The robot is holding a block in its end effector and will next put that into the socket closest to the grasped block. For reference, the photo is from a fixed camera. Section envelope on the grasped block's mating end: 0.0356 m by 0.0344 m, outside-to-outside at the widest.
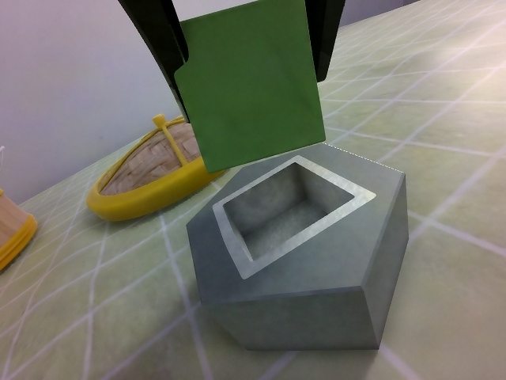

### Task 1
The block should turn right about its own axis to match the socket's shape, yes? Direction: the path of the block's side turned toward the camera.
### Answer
yes
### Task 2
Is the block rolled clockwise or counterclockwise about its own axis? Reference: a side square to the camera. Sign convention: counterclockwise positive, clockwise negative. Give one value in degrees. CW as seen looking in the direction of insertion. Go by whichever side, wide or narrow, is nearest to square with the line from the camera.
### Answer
6
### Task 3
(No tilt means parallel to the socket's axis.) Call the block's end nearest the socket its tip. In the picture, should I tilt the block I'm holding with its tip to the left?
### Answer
No
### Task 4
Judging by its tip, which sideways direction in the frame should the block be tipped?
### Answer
Right
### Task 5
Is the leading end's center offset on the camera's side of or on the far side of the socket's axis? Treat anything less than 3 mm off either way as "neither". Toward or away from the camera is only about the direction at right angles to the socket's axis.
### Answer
far side
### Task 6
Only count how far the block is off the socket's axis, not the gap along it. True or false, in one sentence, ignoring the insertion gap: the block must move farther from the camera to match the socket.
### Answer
False, it must not move farther from the camera.
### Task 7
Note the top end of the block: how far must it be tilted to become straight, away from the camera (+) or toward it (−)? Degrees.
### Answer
-8°
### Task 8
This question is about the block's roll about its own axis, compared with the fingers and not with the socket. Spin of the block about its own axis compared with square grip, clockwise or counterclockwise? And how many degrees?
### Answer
clockwise, 9 deg
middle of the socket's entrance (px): (277, 202)
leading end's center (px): (258, 146)
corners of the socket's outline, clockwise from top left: (220, 206), (295, 161), (356, 196), (249, 264)
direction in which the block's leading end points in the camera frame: [0.25, 0.88, 0.40]
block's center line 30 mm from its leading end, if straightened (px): (217, 54)
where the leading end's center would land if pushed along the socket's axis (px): (276, 188)
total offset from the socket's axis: 9 mm
